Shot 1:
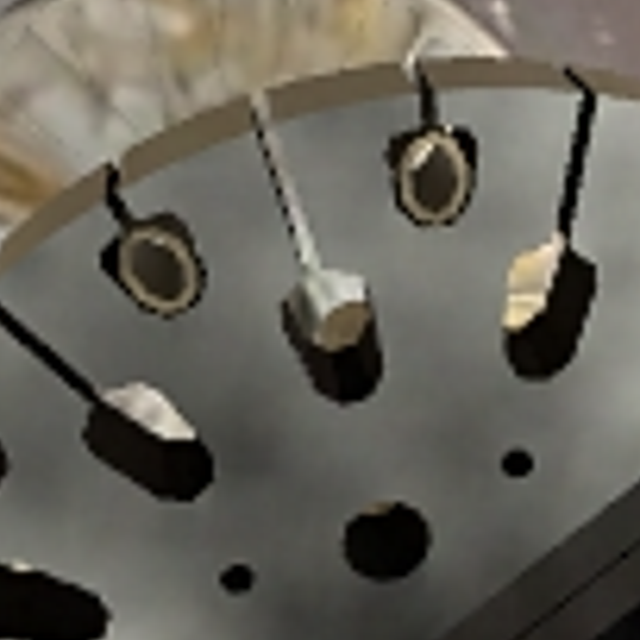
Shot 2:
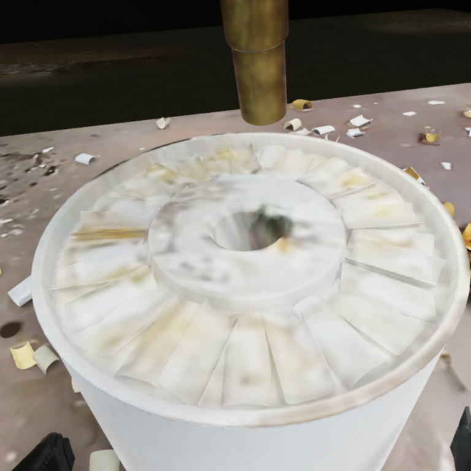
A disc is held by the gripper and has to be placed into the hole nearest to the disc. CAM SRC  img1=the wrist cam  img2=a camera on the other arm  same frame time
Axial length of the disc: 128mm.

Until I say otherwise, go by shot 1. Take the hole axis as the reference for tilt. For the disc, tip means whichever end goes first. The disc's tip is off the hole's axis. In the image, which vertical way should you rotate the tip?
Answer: Down
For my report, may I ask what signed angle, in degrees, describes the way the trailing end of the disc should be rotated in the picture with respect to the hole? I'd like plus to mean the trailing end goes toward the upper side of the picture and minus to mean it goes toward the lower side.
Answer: +8°
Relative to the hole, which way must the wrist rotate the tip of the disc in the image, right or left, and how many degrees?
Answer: Left, 11 degrees
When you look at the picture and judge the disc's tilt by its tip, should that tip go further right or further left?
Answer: The tip should go further left.
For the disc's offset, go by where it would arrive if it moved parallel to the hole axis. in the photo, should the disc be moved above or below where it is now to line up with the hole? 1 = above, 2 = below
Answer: 2
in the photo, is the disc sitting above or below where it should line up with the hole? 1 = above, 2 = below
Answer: 1
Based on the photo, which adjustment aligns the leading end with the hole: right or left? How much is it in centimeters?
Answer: 0.93 cm left
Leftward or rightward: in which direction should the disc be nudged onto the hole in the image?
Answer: Leftward
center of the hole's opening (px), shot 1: [246, 309]
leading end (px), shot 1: [357, 338]
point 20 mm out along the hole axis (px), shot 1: [275, 340]
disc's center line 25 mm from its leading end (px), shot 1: [378, 412]
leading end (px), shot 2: [263, 112]
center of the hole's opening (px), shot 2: [245, 224]
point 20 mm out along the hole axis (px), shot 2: [243, 171]
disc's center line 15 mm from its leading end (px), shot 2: [259, 62]
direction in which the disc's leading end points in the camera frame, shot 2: [0.13, 0.61, 0.78]
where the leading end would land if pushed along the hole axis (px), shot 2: [263, 210]
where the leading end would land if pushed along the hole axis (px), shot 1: [298, 286]
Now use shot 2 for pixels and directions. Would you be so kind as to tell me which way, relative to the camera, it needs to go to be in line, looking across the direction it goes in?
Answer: Toward the camera
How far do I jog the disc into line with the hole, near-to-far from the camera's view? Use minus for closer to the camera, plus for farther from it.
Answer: -7.8 mm
